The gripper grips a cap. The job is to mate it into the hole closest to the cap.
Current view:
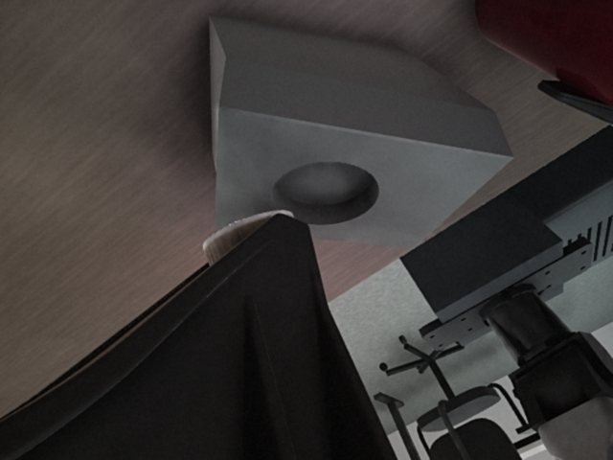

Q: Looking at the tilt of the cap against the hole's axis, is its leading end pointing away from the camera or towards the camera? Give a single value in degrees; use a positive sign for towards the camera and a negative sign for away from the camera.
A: 17
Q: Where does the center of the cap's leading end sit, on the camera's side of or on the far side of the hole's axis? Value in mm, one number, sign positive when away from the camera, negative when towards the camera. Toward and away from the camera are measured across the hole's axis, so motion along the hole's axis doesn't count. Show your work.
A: Leading end at (248, 230), hole at (324, 197)
Gap along the axis ≈ 11.7 mm
Pushed straight in, it lands at (250, 201)
Its miss has a component of 4.4 px away from the camera
Scale that way ≈ 1.71 px/mm
Offset = 4.4 / 1.71 = 2.6 mm
Final answer: 2.6
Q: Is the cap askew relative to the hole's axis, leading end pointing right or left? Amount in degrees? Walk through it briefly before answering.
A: Leading end at (248, 230)
10 mm back along its center line: (259, 259)
If it were straight, that would be at (246, 259)
The difference has a component of 12.1 px right
At about 3.22 px/mm, that's 12.1 / 3.22 = 3.8 mm
Its back end leans asin(3.8 / 10) = 22° that way, so its leading end points left
Final answer: 22° left
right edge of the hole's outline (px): (377, 197)
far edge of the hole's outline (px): (320, 224)
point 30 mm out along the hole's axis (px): (329, 281)
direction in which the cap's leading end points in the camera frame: [-0.38, -0.90, 0.20]
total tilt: 27°
